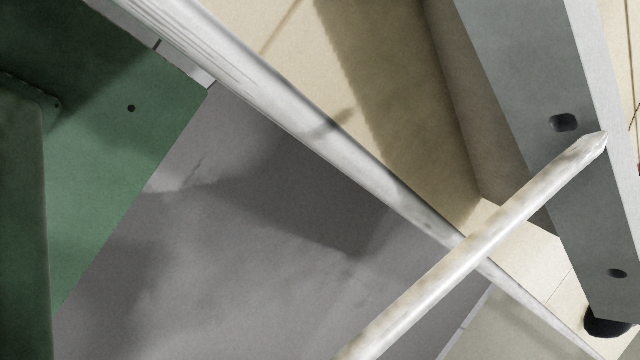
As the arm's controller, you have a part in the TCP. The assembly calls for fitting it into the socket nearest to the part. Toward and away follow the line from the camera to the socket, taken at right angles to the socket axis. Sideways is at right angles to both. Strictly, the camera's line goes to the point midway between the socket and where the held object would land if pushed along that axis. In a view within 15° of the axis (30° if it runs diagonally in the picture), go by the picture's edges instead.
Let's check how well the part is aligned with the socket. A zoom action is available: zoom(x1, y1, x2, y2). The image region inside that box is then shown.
zoom(490, 60, 640, 210)
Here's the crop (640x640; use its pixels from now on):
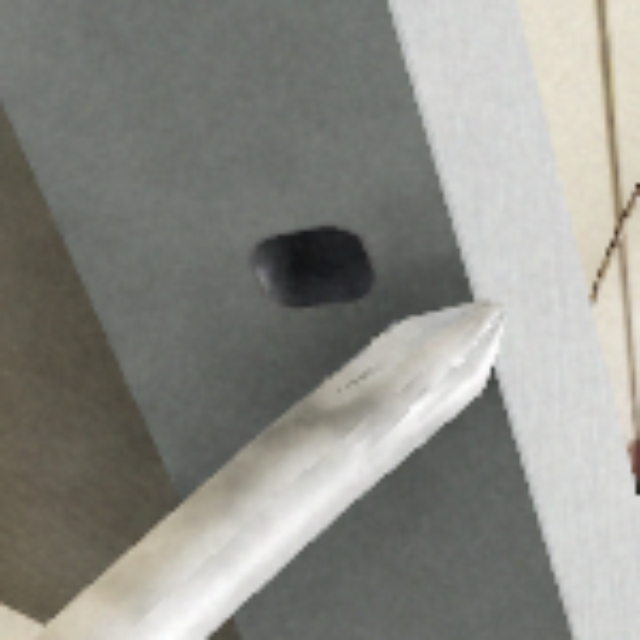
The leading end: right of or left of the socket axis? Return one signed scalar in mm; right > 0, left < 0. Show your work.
Leading end at [494, 307], socket at [312, 269]
Gap along the axis ≈ 4.6 mm
Pushed straight in, it lands at [501, 252]
Its miss has a component of 184.2 px right
Scale that way ≈ 20.37 px/mm
Offset = 184.2 / 20.37 = 9.0 mm
=> 9.0
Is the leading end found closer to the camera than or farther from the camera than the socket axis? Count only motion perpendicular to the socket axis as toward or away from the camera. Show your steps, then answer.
Leading end at [494, 307], socket at [312, 269]
Gap along the axis ≈ 4.6 mm
Pushed straight in, it lands at [501, 252]
Its miss has a component of 26.1 px closer to the camera
Scale that way ≈ 12.96 px/mm
Offset = 26.1 / 12.96 = 2.0 mm
=> closer
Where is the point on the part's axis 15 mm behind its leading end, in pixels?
[320, 464]
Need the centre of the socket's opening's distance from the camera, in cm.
11.9 cm
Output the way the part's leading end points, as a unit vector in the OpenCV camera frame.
[0.78, -0.59, 0.21]
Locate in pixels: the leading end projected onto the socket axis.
[301, 321]
